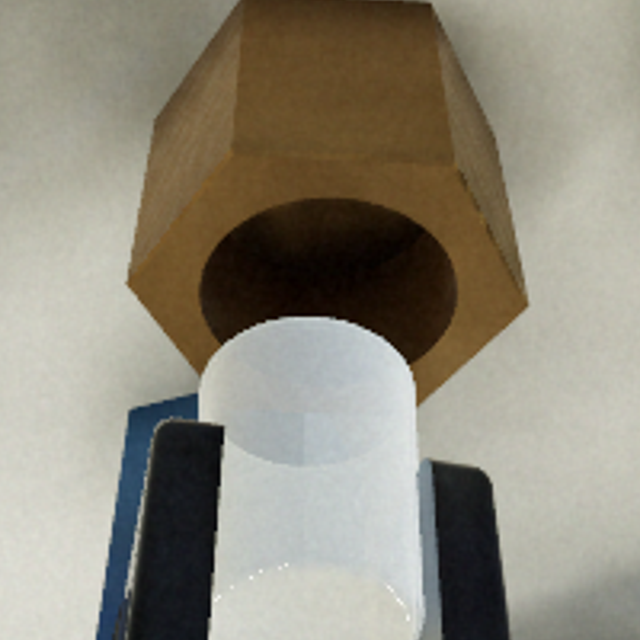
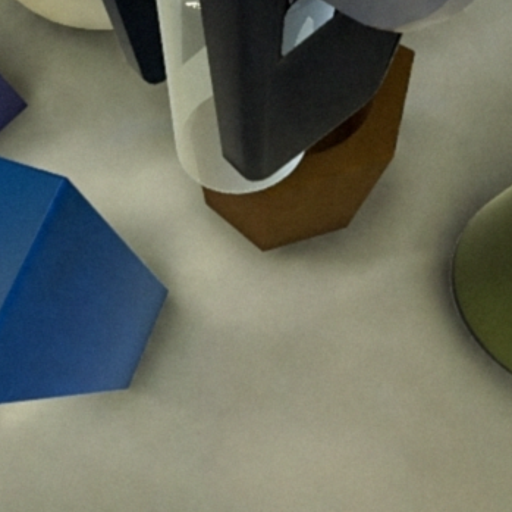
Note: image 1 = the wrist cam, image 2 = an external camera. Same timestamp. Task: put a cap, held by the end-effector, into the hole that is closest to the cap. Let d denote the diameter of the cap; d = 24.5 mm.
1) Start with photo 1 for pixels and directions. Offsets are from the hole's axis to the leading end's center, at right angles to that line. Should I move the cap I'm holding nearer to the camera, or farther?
I should move it nearer.
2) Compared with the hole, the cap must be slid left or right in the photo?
Right
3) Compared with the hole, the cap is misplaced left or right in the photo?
Left
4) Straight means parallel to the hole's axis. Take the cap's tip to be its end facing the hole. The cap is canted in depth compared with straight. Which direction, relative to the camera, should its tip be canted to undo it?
Toward the camera
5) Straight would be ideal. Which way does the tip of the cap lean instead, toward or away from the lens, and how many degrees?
Away from the lens, 4°
